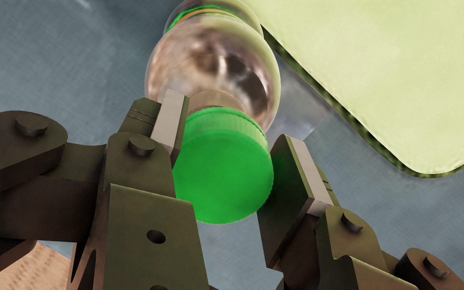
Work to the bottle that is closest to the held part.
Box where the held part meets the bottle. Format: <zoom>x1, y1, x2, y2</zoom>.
<zoom>120, 30, 300, 210</zoom>
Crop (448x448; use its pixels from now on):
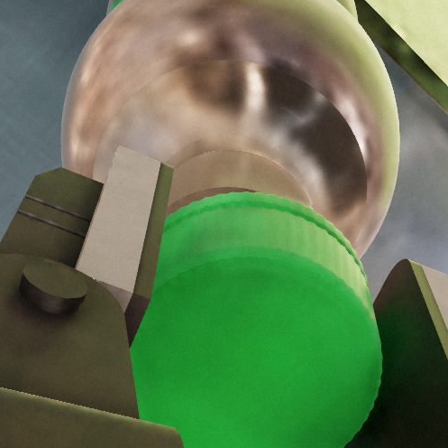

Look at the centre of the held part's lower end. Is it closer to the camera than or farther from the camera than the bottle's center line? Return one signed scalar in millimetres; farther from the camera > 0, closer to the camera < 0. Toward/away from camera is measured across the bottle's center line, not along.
-2.7

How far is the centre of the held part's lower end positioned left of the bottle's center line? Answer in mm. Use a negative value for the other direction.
-2.1

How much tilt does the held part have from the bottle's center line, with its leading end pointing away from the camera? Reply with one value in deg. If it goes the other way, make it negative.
1

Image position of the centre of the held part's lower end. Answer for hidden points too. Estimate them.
(245, 306)

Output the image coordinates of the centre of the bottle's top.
(229, 274)

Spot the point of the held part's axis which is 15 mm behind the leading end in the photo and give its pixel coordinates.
(247, 366)

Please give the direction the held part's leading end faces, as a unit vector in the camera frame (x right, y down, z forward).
[-0.05, -0.43, 0.90]

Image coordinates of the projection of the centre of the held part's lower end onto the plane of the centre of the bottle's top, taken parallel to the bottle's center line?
(244, 257)

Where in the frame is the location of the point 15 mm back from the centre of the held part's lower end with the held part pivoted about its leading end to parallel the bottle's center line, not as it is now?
(246, 368)
